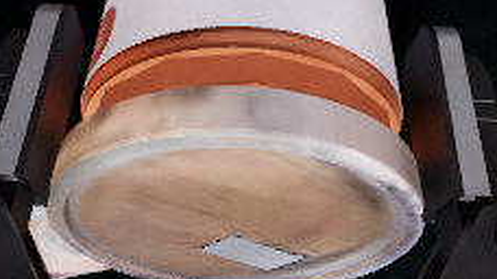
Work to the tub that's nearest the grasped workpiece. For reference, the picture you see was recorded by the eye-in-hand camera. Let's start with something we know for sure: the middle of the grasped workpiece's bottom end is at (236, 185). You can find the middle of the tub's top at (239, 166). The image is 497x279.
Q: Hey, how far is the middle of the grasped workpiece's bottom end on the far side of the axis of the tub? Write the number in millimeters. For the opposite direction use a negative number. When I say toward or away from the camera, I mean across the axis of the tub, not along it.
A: -4.4
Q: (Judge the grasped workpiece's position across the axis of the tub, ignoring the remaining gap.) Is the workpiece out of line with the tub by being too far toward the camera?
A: Yes
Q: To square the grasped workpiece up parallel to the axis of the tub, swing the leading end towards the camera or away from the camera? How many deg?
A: 0 deg
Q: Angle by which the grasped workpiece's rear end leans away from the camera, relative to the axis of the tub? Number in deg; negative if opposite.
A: 0
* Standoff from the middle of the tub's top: 6.9 mm
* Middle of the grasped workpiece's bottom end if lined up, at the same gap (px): (238, 193)
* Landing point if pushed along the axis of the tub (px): (238, 158)
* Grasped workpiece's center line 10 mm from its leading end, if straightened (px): (235, 228)
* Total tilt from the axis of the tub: 0 deg
